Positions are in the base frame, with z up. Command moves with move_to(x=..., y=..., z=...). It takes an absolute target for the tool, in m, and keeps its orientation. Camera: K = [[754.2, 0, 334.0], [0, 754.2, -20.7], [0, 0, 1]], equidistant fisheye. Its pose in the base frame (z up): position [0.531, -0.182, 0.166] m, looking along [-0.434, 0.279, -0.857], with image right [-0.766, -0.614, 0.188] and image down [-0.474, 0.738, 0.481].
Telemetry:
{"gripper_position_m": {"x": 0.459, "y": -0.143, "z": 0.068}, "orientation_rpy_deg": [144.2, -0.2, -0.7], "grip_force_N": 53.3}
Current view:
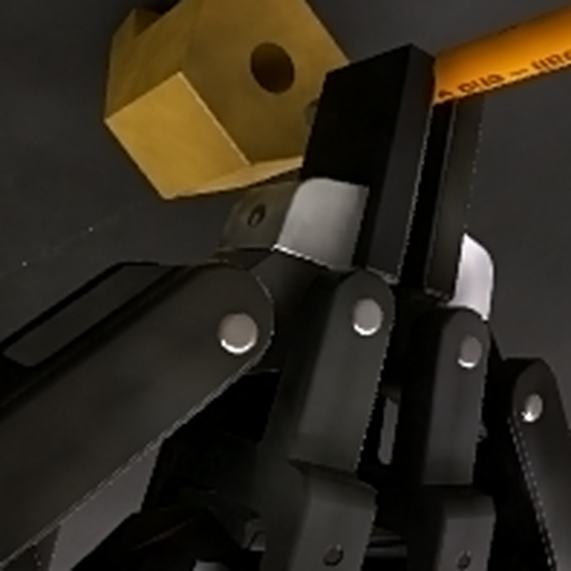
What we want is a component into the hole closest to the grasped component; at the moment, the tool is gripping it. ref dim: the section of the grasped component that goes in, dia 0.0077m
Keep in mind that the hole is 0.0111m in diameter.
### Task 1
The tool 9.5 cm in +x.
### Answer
move_to(x=0.554, y=-0.143, z=0.068)
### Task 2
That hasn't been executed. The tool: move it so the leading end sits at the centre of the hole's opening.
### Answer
move_to(x=0.466, y=-0.142, z=0.055)
